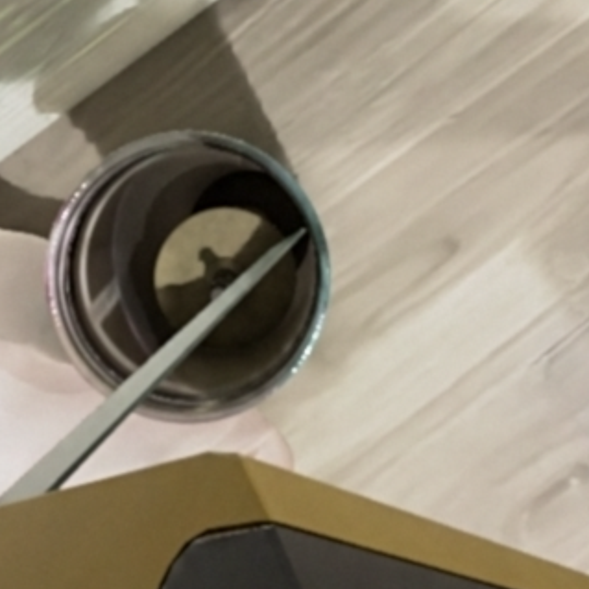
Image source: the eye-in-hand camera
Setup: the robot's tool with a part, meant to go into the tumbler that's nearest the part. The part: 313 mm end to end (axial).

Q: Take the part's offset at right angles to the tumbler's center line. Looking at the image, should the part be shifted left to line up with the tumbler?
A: Yes

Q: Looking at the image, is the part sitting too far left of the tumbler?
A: No

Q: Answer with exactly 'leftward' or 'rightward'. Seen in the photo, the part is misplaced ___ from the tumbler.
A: rightward

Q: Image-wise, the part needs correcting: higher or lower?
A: Lower

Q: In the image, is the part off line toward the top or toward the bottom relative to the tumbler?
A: Toward the top
